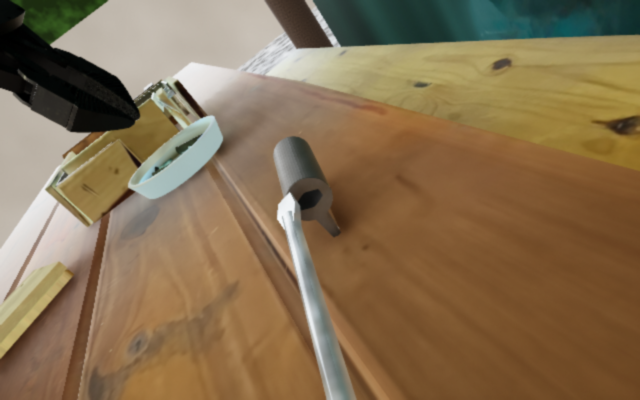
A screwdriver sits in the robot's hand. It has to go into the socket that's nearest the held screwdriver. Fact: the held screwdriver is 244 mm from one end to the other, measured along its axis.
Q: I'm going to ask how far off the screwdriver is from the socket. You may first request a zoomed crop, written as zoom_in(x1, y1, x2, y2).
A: zoom_in(210, 140, 350, 280)
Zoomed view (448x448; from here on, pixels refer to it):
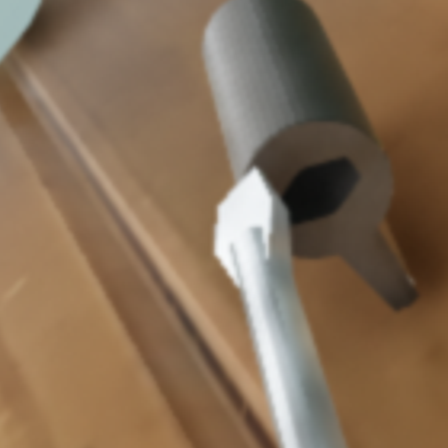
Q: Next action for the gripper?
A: Shift the screwdriver 9 mm right and 4 mm to the far side. Then push it straight in.
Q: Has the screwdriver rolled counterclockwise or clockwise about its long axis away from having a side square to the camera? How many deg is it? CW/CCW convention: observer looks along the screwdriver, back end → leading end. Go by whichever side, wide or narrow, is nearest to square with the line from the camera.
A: Counterclockwise, 33°
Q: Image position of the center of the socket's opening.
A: (318, 191)
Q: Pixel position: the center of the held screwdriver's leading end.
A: (239, 189)
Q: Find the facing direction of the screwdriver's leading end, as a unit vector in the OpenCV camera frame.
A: [-0.19, -0.42, 0.89]
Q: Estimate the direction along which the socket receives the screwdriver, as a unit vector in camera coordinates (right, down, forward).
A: [-0.18, -0.42, 0.89]
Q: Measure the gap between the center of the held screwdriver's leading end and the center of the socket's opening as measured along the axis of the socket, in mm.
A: 2 mm
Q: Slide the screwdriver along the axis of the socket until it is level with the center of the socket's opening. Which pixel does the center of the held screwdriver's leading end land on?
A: (238, 183)
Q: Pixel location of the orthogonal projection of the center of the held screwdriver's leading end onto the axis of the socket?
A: (320, 197)
